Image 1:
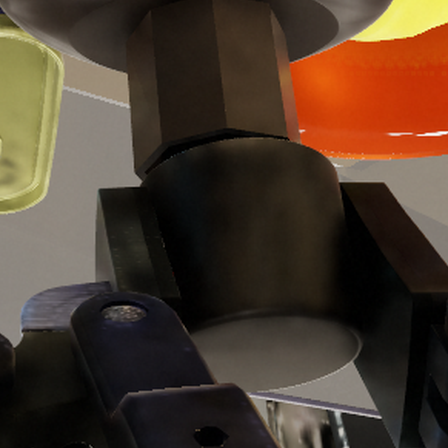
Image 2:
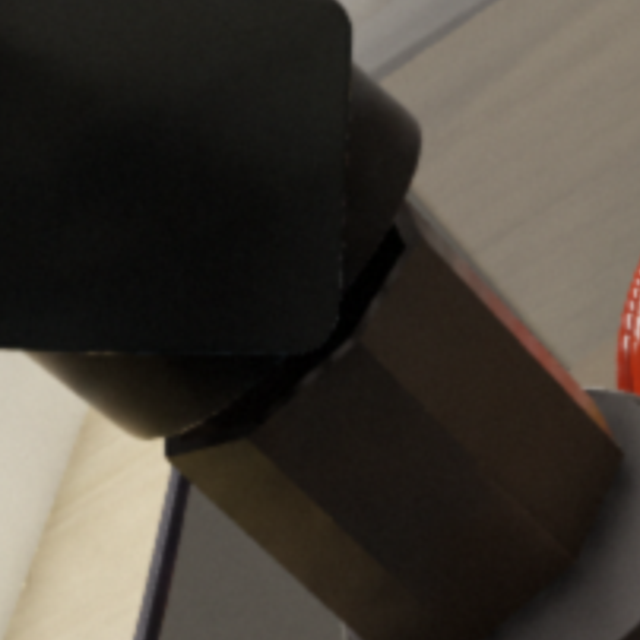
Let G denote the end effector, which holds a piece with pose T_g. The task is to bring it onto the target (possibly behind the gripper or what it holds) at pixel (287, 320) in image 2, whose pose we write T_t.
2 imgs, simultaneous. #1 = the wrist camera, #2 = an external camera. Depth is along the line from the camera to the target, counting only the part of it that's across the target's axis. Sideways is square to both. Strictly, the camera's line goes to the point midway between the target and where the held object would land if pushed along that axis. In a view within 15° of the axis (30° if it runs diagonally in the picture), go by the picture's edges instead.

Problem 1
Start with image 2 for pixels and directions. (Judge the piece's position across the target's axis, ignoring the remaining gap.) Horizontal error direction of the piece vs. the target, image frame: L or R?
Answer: R

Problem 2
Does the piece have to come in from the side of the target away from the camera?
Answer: Yes

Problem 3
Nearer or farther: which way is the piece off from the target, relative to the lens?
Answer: Farther

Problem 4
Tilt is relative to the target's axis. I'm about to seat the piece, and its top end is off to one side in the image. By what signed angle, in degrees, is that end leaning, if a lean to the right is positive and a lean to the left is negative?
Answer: -4°

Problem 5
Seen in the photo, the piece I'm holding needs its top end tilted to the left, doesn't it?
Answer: No
